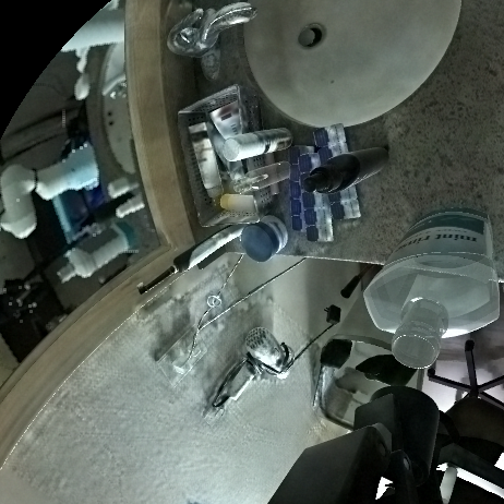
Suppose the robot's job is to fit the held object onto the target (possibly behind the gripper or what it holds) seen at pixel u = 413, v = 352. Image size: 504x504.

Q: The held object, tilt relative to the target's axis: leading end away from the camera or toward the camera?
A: away
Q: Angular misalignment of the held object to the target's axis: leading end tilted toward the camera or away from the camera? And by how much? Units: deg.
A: away, 5°
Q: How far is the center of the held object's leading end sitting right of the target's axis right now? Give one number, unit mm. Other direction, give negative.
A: 5.8
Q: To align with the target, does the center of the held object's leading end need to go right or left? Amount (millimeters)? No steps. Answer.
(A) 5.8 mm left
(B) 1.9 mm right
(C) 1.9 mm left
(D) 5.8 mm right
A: A
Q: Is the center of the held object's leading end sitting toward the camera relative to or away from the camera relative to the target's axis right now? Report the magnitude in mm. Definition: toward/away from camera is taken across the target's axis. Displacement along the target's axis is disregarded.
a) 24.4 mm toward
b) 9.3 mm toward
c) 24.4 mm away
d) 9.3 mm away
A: b
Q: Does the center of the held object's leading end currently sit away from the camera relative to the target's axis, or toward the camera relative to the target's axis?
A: toward
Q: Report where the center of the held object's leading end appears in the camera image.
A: (404, 410)
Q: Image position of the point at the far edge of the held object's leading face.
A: (397, 430)
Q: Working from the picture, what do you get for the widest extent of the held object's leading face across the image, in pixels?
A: 71 px
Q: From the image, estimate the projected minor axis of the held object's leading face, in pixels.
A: 45 px
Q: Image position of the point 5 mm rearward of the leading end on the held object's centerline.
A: (402, 416)
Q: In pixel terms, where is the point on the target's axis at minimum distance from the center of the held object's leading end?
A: (391, 415)
